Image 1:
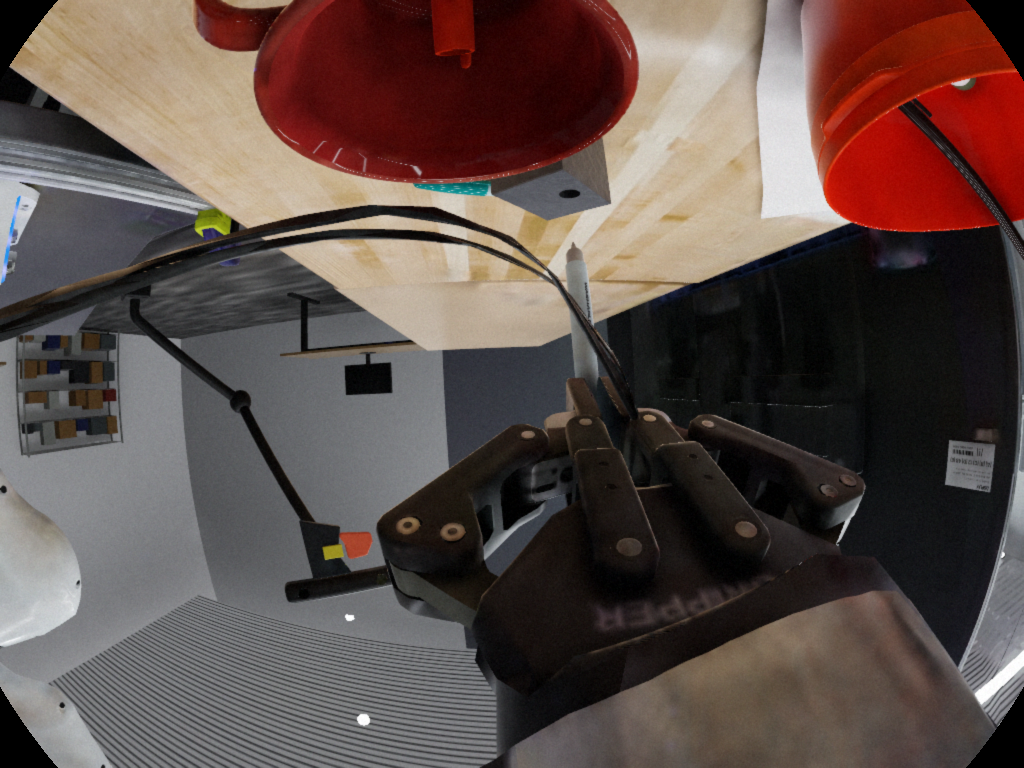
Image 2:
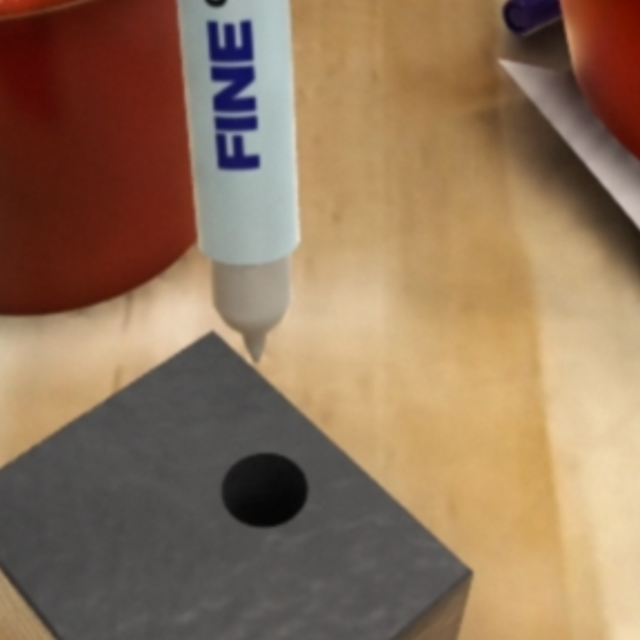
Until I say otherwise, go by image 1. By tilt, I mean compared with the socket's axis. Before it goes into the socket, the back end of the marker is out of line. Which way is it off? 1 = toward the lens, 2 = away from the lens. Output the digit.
1
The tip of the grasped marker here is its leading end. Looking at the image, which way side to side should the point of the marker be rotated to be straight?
Right
